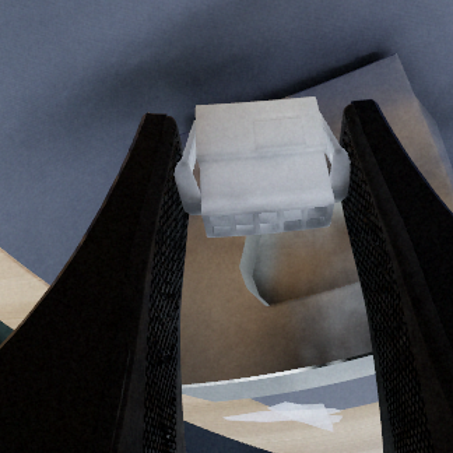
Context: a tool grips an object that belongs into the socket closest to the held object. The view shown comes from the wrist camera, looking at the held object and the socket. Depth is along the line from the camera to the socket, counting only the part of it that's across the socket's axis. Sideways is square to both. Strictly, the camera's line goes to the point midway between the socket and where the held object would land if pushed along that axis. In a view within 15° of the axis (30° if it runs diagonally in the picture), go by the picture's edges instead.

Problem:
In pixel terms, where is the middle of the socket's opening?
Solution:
(307, 241)

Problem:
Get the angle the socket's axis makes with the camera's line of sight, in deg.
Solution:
30.6°

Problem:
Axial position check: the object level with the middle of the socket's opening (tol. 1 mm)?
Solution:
no

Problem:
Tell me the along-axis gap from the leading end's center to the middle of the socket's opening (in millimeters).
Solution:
34 mm

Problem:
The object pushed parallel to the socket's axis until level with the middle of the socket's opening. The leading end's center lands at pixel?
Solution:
(321, 244)

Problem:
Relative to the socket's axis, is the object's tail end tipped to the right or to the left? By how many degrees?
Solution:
right, 19.2°

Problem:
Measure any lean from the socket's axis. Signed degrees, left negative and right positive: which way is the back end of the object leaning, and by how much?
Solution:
+19.2°

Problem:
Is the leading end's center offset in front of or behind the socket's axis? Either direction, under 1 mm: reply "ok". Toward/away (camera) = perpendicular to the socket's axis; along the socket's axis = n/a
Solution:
in front

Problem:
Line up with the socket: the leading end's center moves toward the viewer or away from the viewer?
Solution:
away

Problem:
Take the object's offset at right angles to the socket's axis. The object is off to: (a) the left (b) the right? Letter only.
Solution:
b

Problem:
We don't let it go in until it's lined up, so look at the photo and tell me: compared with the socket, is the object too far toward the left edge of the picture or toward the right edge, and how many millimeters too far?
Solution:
Toward the right edge, 2 mm

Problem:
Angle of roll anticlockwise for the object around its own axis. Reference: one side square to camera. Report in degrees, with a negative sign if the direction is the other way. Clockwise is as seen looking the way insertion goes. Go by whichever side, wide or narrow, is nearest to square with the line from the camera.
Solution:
4.4

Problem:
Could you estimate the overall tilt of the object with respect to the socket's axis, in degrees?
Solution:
24.0°
